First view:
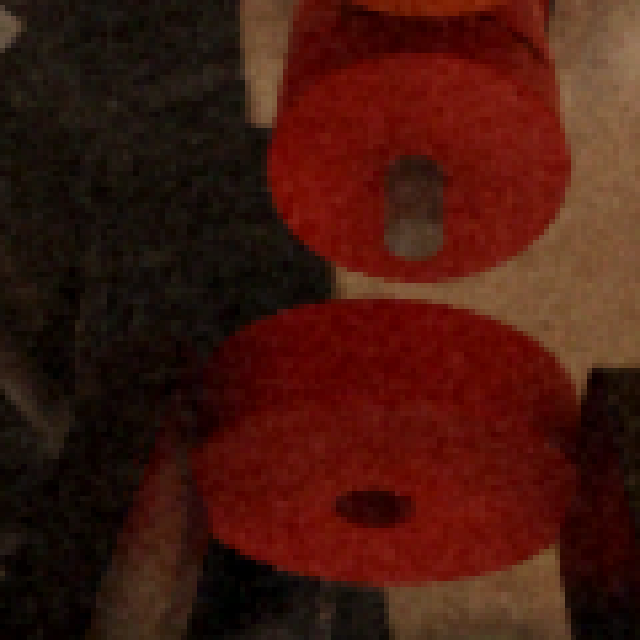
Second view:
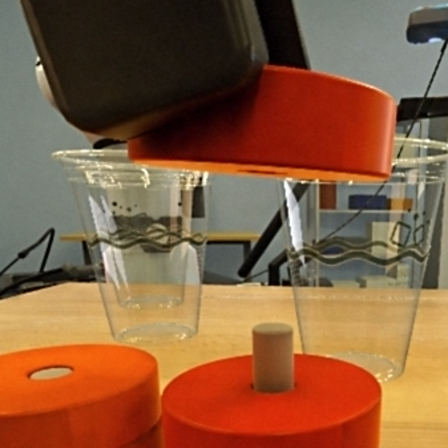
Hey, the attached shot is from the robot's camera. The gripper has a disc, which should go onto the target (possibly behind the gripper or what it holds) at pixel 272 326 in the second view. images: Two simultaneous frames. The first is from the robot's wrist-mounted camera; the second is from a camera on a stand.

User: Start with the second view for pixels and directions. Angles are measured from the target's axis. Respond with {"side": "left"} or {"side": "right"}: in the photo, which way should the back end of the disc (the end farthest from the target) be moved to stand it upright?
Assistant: {"side": "left"}
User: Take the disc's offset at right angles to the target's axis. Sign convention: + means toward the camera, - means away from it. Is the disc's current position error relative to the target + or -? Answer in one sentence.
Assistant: The error is +.
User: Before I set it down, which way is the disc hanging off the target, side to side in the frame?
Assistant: Left
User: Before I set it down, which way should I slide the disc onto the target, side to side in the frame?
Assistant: Right
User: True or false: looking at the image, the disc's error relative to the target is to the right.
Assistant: False
